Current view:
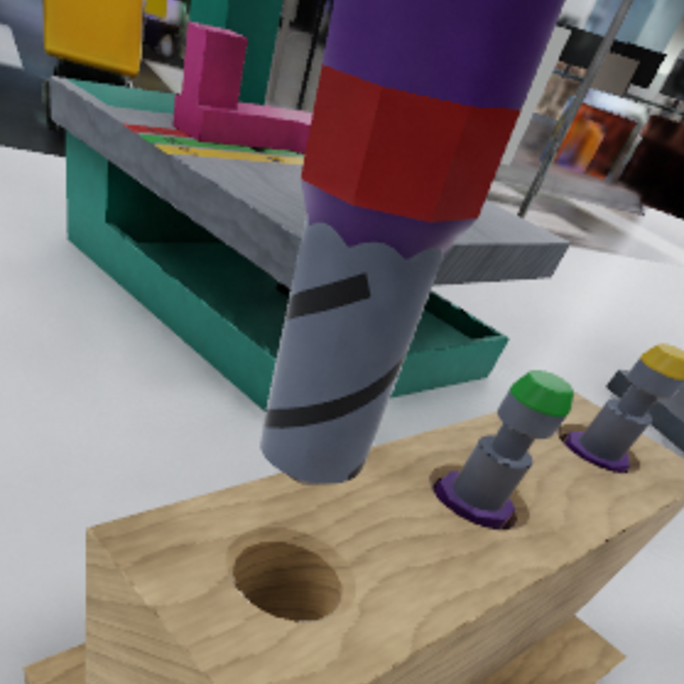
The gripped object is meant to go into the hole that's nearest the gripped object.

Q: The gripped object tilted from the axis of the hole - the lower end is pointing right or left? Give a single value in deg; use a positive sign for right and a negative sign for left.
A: 3

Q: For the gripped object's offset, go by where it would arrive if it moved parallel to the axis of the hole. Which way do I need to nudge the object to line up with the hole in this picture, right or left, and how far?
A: Right, 2.7 mm

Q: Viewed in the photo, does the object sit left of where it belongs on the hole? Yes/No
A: Yes

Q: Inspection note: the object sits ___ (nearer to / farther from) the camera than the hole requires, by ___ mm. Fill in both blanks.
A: Nearer to, 3.7 mm

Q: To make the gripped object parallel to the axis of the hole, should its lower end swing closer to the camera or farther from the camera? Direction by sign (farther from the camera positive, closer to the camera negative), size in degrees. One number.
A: -1
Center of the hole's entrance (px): (291, 571)
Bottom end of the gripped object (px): (305, 475)
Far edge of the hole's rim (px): (304, 535)
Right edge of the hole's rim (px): (351, 594)
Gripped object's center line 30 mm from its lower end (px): (408, 120)
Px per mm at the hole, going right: 6.9
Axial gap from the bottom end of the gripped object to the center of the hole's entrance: 17.1 mm
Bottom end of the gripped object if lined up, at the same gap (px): (332, 467)
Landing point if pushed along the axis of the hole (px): (267, 581)
